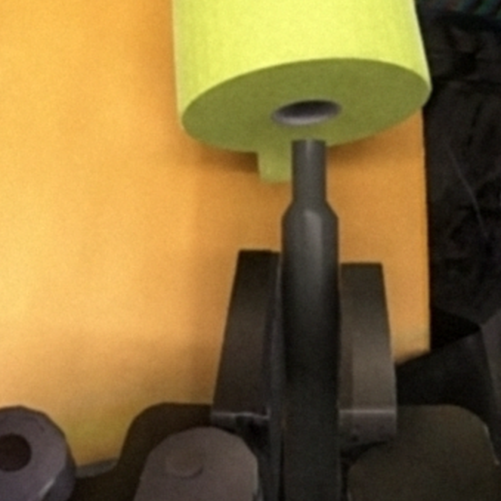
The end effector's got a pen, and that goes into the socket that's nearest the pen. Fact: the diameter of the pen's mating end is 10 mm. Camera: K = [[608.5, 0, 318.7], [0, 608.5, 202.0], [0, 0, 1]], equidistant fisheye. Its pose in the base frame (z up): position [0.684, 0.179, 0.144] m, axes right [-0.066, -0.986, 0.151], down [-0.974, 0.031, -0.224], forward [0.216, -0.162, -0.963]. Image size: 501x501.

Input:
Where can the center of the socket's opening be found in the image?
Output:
(306, 113)
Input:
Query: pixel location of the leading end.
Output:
(308, 141)
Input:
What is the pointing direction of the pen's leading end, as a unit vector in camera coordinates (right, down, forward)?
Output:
[-0.01, -1.00, 0.01]
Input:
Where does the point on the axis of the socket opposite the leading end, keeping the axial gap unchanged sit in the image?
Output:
(310, 142)
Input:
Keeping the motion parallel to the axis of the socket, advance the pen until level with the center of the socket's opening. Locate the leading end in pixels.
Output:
(304, 112)
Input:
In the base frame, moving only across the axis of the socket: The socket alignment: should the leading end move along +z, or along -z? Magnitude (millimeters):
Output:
0.6 mm -z
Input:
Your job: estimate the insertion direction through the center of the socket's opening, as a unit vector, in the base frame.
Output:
[1.00, 0.07, 0.00]
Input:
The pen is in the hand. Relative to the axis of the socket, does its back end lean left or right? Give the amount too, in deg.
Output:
7° left
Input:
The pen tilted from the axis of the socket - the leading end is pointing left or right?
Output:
Right
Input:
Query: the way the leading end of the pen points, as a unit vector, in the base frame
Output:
[0.98, -0.02, 0.21]
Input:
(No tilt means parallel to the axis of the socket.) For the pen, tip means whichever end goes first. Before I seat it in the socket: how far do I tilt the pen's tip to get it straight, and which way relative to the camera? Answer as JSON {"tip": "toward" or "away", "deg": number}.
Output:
{"tip": "away", "deg": 11}
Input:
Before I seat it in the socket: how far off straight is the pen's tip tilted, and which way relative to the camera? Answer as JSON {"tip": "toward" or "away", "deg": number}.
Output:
{"tip": "toward", "deg": 11}
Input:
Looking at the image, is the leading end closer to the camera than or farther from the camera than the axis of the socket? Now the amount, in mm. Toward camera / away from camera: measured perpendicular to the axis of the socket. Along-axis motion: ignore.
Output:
0.6 mm closer
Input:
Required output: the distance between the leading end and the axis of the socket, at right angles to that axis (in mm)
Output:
0.7
